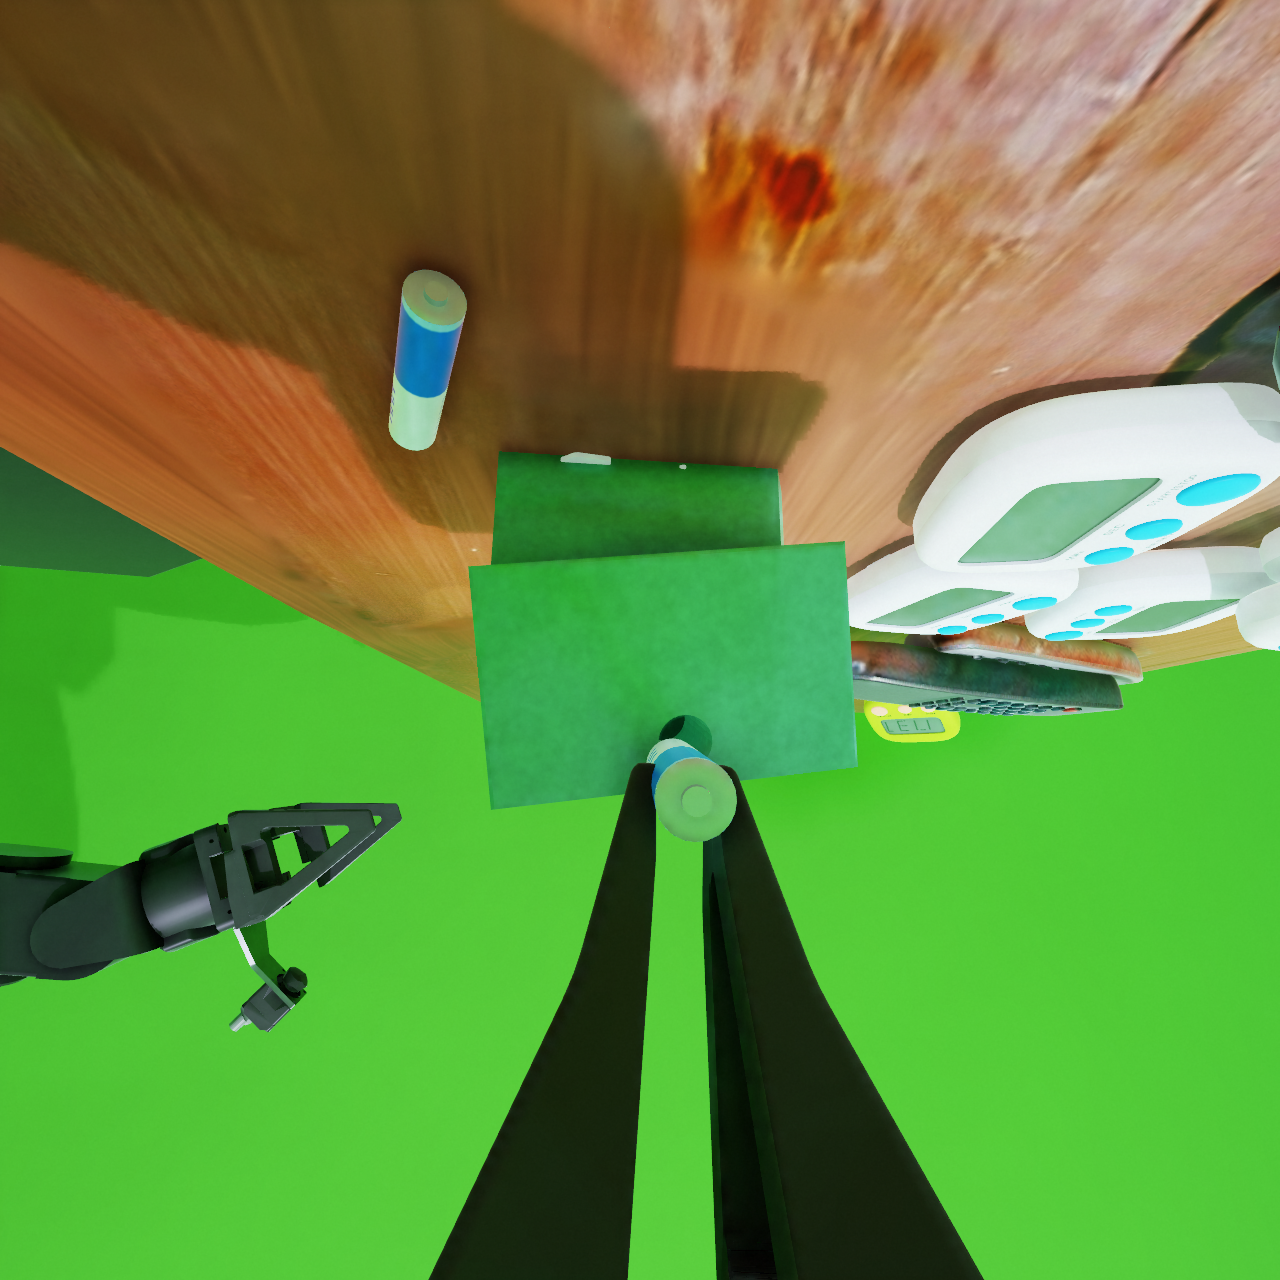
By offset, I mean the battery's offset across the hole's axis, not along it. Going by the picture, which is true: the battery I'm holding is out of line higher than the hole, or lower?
lower

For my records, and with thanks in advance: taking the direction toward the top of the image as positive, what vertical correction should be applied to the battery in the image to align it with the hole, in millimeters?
+4 mm

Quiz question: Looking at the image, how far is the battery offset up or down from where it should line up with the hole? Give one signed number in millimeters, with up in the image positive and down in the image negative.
-4 mm

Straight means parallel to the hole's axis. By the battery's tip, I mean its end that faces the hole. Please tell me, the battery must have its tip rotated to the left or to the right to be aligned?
To the left.

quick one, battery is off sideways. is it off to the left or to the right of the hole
to the left

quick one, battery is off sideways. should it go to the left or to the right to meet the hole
to the right

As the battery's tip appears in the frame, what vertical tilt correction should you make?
Tip tilted up

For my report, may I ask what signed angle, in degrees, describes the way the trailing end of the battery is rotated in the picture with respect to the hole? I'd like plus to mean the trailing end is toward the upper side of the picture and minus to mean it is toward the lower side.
+9°

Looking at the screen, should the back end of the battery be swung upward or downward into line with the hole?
downward
